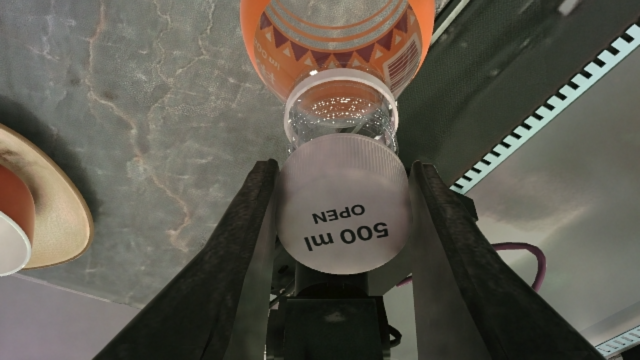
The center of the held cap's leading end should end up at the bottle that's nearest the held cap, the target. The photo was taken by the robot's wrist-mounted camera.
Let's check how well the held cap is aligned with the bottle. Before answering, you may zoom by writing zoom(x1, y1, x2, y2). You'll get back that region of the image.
zoom(240, 80, 440, 280)
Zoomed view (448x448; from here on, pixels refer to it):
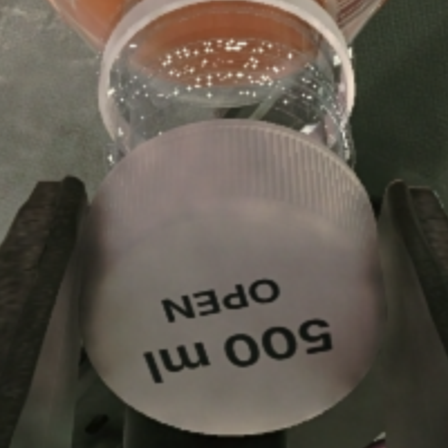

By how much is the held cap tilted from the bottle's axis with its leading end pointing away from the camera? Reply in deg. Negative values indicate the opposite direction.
11

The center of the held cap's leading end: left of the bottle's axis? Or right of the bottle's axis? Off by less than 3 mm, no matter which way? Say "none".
none

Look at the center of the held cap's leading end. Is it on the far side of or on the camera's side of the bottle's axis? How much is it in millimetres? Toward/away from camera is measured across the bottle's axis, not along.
1.6 mm to the far side

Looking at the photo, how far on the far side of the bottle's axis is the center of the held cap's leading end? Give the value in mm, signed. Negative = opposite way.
1.6

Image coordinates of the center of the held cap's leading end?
(230, 243)

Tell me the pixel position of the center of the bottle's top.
(226, 178)

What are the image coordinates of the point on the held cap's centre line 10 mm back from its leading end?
(231, 304)

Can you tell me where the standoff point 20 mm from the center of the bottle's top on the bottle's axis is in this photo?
(232, 322)

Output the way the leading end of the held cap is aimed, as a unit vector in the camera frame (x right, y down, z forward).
[0.02, -0.58, 0.82]

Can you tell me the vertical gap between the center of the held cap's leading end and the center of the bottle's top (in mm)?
8.2

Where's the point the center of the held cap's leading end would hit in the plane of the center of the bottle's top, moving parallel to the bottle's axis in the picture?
(227, 188)

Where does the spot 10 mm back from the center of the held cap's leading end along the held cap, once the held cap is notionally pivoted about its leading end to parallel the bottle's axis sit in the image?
(232, 318)

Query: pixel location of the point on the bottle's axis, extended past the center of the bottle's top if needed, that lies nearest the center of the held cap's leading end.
(229, 233)
